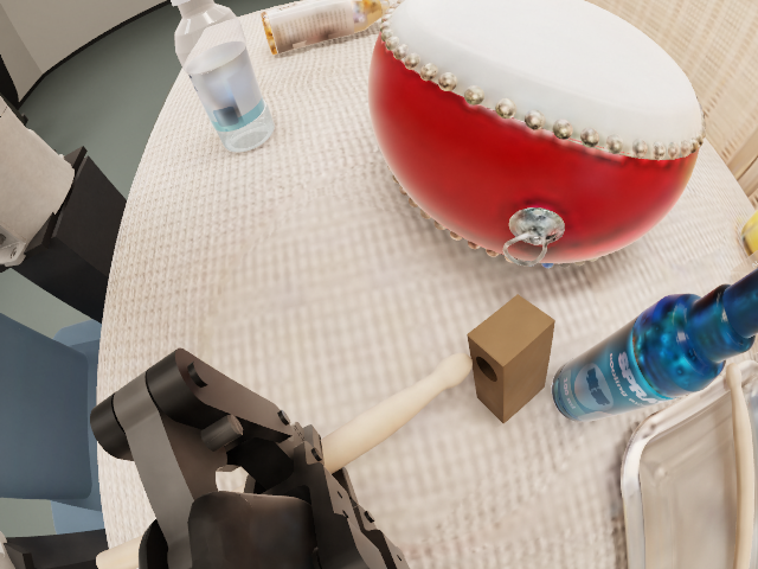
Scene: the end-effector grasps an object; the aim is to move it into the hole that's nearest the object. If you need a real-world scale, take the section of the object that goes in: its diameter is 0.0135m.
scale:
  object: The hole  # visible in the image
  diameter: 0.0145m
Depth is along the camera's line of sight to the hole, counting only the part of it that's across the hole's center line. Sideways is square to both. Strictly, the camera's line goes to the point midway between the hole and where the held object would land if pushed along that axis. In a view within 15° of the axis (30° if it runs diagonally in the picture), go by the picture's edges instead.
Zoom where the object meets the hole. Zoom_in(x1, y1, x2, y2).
zoom_in(360, 300, 510, 450)
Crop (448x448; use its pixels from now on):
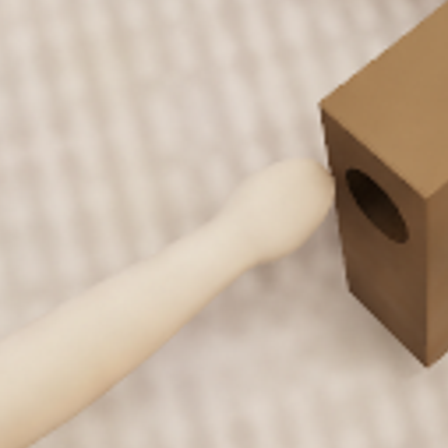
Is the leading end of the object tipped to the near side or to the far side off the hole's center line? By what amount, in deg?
far side, 0.6 degrees
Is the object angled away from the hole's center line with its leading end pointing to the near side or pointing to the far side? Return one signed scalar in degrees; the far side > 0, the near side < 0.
0.6
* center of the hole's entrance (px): [376, 206]
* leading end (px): [325, 172]
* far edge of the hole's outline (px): [364, 214]
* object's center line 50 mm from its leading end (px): [58, 365]
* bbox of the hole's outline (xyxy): [345, 168, 408, 243]
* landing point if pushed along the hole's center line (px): [338, 162]
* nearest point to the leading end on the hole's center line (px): [364, 216]
